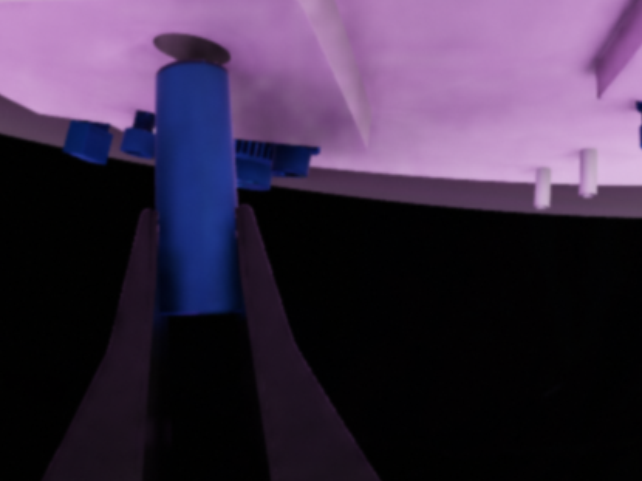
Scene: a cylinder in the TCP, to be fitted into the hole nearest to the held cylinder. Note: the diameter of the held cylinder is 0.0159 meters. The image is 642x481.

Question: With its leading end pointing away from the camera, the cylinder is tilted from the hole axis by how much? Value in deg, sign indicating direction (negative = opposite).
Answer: 9.3
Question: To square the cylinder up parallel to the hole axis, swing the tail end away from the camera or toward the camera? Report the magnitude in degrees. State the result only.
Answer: Away, 9.3°
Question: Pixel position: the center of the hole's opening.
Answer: (191, 50)
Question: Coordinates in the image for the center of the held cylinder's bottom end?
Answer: (192, 75)
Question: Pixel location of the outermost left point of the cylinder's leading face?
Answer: (155, 74)
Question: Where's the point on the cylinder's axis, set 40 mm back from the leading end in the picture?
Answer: (198, 265)
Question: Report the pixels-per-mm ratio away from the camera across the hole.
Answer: 1.6
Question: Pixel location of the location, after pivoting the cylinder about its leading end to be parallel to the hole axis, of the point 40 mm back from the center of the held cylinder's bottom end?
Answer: (150, 260)
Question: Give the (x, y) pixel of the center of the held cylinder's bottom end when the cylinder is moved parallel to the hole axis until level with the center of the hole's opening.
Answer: (197, 50)
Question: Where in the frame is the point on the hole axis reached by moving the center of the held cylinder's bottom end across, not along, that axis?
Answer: (186, 74)
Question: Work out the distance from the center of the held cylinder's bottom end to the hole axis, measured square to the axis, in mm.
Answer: 1.6 mm
